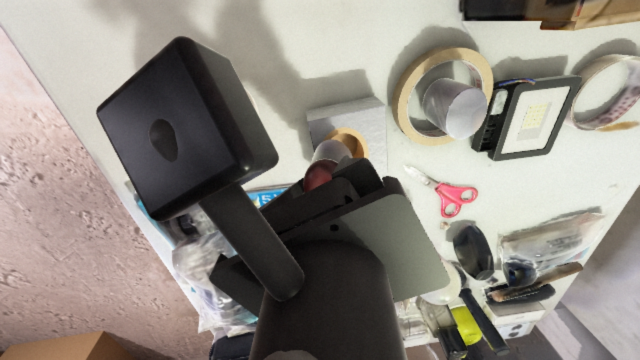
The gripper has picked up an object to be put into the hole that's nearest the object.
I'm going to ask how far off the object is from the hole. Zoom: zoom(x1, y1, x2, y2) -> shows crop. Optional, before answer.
zoom(250, 100, 370, 220)
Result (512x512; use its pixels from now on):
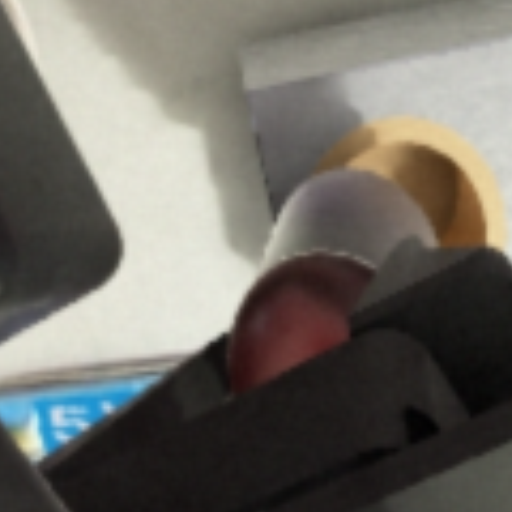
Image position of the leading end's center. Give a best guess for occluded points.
(356, 273)
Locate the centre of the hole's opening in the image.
(402, 240)
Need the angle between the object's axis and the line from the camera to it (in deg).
17.8
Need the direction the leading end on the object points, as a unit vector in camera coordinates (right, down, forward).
[0.12, -0.36, 0.93]
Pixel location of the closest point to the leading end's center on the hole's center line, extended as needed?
(414, 270)
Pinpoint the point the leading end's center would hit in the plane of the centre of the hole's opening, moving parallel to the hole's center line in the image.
(347, 243)
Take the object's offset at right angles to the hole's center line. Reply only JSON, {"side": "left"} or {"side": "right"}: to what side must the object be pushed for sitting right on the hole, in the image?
{"side": "right"}
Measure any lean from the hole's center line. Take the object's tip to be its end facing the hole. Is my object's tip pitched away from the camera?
Yes.
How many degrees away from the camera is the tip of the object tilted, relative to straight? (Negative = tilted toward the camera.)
14.5°
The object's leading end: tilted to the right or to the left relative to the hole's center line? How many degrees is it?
8.2° right
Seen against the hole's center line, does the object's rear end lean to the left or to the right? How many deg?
8.2° left
